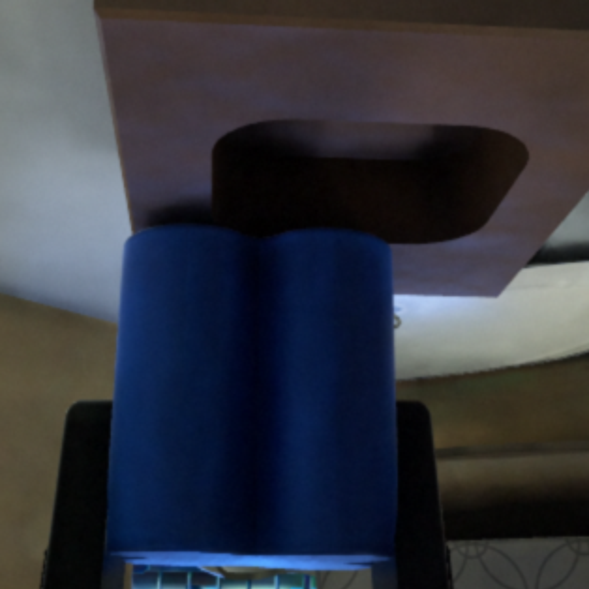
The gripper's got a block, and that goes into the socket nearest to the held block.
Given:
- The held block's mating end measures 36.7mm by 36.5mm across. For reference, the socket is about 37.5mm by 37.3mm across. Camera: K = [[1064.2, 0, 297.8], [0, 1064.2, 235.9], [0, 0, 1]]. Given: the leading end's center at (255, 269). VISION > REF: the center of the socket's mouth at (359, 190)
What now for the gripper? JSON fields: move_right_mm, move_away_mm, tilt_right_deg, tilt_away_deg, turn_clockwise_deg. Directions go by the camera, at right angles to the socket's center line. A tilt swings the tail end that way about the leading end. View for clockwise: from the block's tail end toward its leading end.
{"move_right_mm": 14.0, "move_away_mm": -21.5, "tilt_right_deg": 0, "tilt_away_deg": 0, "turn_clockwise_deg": 0}

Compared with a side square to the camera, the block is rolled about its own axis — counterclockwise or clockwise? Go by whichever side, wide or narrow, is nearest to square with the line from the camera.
Clockwise

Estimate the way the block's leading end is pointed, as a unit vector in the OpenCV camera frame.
[0.00, -0.94, 0.35]

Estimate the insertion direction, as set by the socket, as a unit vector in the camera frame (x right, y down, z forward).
[0.00, -0.93, 0.36]

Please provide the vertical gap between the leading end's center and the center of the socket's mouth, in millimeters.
3

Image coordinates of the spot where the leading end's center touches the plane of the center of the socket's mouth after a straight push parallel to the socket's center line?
(255, 249)

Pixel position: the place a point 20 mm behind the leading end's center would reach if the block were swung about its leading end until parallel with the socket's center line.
(252, 407)
